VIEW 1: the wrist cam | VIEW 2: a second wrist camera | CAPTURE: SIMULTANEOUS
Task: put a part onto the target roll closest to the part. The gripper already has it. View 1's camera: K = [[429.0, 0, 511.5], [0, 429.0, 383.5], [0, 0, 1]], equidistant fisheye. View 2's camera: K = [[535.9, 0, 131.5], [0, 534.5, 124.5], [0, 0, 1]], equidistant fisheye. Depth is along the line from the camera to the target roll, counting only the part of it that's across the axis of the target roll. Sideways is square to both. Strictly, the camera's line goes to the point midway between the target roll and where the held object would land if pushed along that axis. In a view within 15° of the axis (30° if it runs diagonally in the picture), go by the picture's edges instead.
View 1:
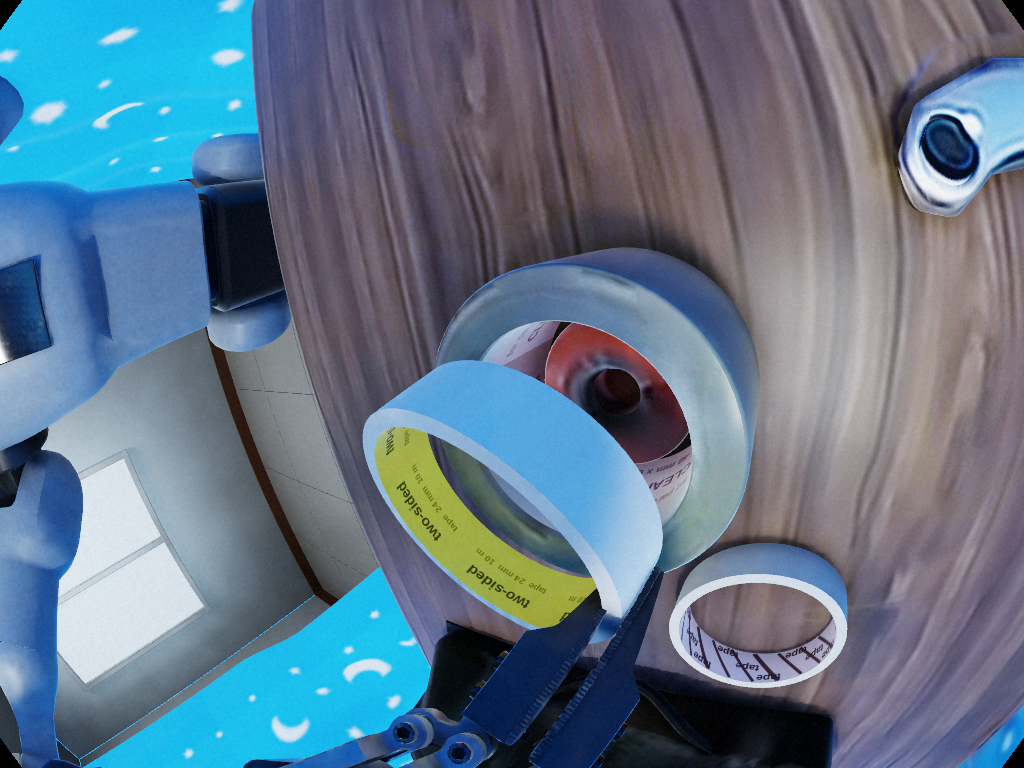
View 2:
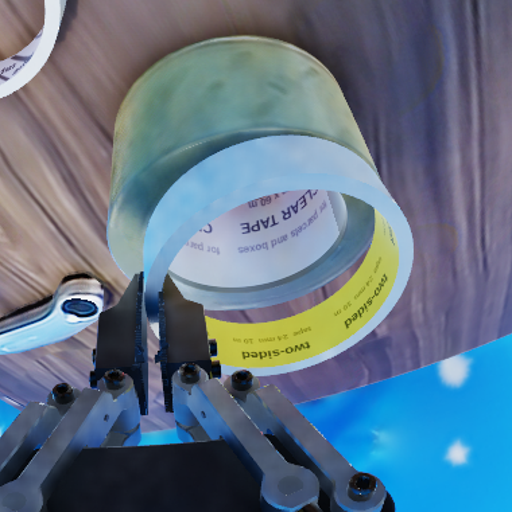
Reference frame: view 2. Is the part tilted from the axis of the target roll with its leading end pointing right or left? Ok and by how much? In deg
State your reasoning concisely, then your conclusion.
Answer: Leading end at [270, 247]
20 mm back along its center line: [282, 284]
If it were straight, that would be at [278, 292]
The difference has a component of 4.7 px right
At about 2.88 px/mm, that's 4.7 / 2.88 = 1.6 mm
Its back end leans asin(1.6 / 20) = 5° that way, so its leading end points left
Answer: left, 5 degrees
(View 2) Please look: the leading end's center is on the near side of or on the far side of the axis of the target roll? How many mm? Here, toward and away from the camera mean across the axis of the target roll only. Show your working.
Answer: View 2: leading end at [270, 247], target roll at [249, 239]
View 1: leading end at [522, 491], target roll at [565, 447]
Let g be the gap along the axis, d the offset away from view 2's camera, and s the offset to the right in view 2
s ≈ 7.5 mm
In view 2 it looks 4.6 mm out along the axis: 0.79 g + 0.61 d - 0.01 s = 4.6
In view 1 it looks 19.6 mm out along the axis: 0.64 g - 0.64 d + 0.43 s = 19.6
Solving: g = 14.5 mm, d = -11.1 mm
Answer: near side, 11.1 mm
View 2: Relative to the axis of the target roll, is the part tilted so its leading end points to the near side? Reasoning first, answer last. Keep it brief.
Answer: If it were straight, the part would be seen about 54° from end-on
It's seen about 42° from end-on
Its back end leans 54 - 42 = 12° to the near side, so its leading end points to the far side
Answer: no
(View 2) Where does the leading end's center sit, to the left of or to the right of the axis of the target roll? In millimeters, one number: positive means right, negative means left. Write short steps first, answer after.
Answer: Leading end at [270, 247], target roll at [249, 239]
Gap along the axis ≈ 14.4 mm
Pushed straight on, it lands at [265, 218]
Its miss has a component of 18.9 px right
Scale that way ≈ 2.51 px/mm
Offset = 18.9 / 2.51 = 7.5 mm
Answer: 7.5
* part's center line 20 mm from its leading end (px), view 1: [482, 535]
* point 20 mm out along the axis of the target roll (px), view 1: [534, 479]
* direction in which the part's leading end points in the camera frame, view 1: [0.59, -0.51, 0.62]
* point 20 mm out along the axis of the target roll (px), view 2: [255, 279]
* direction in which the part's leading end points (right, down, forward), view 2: [0.00, -0.44, 0.90]
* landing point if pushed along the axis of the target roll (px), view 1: [544, 469]
